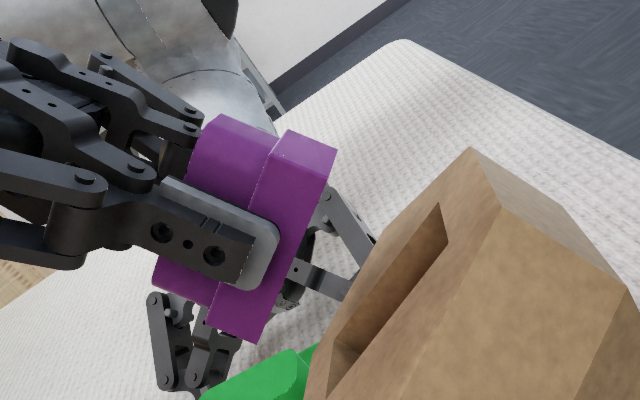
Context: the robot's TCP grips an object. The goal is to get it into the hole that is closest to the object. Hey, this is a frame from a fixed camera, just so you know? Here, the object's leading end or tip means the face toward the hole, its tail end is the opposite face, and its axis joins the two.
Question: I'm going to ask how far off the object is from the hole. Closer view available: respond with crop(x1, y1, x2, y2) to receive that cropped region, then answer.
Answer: crop(170, 30, 540, 400)
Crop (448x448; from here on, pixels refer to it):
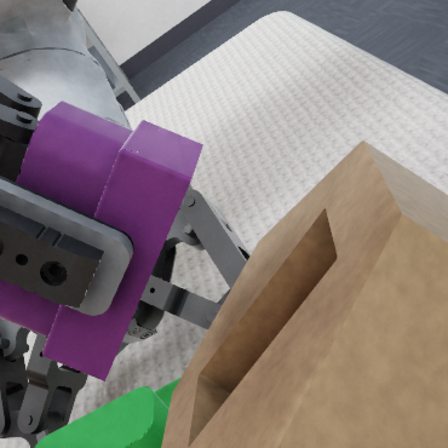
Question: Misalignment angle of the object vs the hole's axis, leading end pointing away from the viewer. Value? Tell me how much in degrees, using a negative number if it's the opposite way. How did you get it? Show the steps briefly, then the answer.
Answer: If it were straight, the object would be seen about 84° from end-on
It's seen about 89° from end-on
Its tail end leans 89 - 84 = 5° away from the viewer, so its leading end points toward the viewer
So: -5
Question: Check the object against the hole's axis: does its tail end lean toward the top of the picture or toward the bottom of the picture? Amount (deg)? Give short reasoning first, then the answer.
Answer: Leading end at (154, 261)
10 mm back along its center line: (120, 247)
If it were straight, that would be at (123, 242)
The difference has a component of 5.7 px toward the bottom of the picture
At about 3.73 px/mm, that's 5.7 / 3.73 = 1.5 mm
Its tail end leans asin(1.5 / 10) = 9° that way, so its leading end points toward the top of the picture
So: 9° down
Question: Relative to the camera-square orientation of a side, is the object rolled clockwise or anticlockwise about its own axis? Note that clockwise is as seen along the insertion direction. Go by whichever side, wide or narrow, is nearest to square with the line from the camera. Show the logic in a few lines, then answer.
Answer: Across its leading end, its midline runs from (116, 352) to (198, 160)
Square to the camera, that would run from (109, 370) to (198, 155)
So it's rolled about 27° clockwise
So: Clockwise
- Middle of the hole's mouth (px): (258, 324)
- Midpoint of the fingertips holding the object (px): (110, 238)
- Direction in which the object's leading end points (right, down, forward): [0.92, 0.39, 0.03]
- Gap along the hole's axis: 33.5 mm
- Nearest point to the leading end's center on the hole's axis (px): (154, 261)
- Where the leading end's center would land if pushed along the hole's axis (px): (258, 324)
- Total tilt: 10°
